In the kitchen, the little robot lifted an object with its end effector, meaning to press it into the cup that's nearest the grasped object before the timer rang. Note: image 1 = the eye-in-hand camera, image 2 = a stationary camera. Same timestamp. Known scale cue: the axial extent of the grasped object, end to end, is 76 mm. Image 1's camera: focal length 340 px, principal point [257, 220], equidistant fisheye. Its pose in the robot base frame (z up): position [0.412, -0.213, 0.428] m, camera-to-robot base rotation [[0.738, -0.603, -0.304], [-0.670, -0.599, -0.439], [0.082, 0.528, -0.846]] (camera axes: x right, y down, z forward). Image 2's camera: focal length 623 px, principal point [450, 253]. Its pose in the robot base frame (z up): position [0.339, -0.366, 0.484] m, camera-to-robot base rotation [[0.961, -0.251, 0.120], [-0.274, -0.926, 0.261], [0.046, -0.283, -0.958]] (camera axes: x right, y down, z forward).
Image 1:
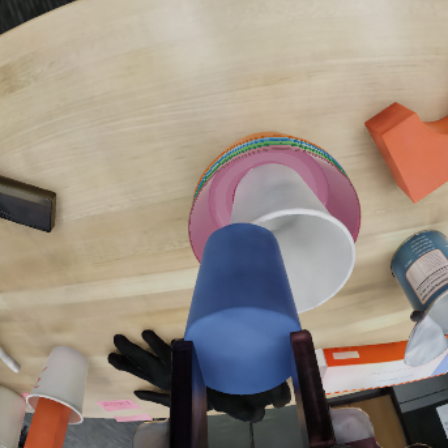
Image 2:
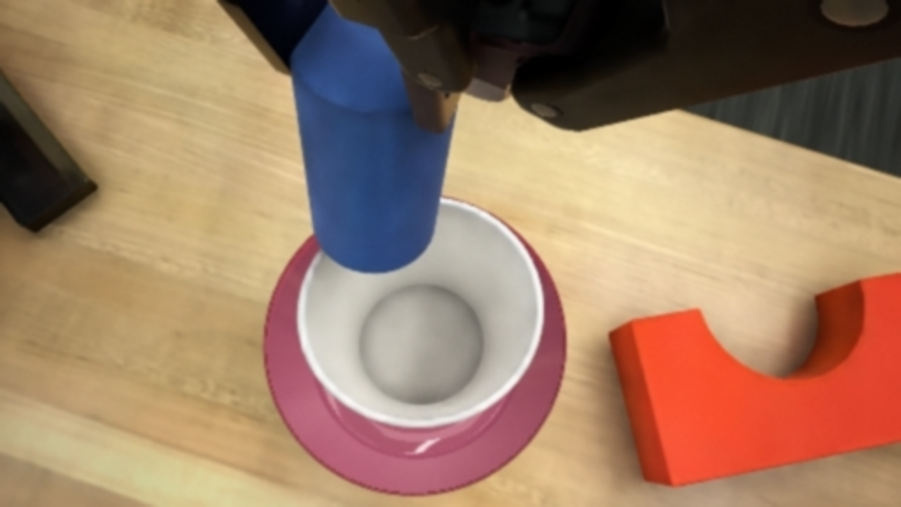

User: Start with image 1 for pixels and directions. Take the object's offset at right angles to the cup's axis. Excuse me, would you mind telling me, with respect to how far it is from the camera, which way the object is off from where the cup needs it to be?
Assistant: Too near the camera
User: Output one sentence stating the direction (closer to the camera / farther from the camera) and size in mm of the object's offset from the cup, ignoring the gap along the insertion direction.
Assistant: The object is 20.6 mm closer to the camera.
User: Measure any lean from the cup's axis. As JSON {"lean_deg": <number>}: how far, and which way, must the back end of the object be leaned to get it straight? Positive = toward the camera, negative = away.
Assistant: {"lean_deg": -13}
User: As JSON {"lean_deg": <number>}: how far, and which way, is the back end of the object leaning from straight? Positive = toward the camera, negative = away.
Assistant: {"lean_deg": 13}
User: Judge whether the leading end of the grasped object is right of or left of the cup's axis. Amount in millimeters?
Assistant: left, 23.4 mm
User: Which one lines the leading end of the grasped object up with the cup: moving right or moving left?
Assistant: right
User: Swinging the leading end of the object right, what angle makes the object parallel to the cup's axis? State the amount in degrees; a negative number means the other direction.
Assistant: 1
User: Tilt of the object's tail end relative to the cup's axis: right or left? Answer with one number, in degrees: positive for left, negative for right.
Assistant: -1
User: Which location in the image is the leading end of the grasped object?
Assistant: [241, 256]
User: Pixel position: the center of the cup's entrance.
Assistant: [288, 270]
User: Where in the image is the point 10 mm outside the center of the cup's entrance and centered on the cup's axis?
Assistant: [291, 282]
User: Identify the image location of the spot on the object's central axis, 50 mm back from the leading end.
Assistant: [245, 311]
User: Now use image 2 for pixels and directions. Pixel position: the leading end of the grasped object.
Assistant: [374, 221]
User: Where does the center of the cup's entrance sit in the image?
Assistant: [421, 305]
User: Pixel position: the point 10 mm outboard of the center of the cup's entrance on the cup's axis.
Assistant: [421, 299]
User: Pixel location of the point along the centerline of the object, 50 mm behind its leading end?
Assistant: [379, 121]
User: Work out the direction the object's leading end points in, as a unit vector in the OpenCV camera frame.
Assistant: [-0.13, 0.47, 0.87]
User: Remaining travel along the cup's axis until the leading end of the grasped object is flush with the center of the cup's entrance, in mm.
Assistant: 6.4 mm
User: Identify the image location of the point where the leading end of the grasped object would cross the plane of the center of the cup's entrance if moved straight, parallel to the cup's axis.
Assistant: [376, 227]
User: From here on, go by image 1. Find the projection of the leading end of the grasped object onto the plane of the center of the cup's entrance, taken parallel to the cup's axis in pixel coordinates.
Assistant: [241, 249]
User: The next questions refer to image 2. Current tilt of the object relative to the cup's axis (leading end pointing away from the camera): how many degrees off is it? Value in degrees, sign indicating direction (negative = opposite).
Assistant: -11
